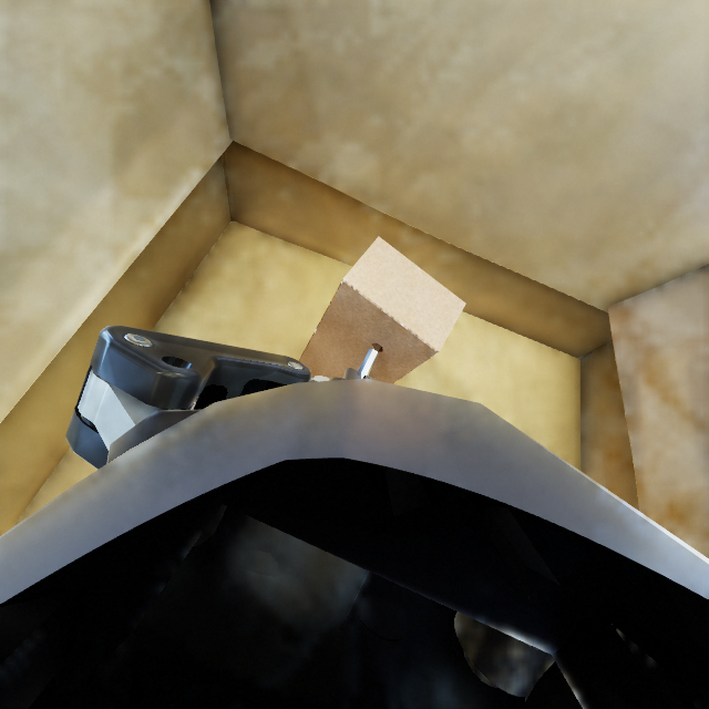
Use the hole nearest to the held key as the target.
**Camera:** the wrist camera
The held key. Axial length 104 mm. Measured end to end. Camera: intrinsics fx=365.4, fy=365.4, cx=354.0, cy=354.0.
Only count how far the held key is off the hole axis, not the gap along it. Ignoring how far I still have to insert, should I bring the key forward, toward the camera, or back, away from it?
I should bring it back.

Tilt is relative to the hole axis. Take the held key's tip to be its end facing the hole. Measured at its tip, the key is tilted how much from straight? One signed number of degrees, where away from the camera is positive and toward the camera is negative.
-8.3°

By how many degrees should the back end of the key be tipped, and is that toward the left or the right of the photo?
7.2°, toward the left.
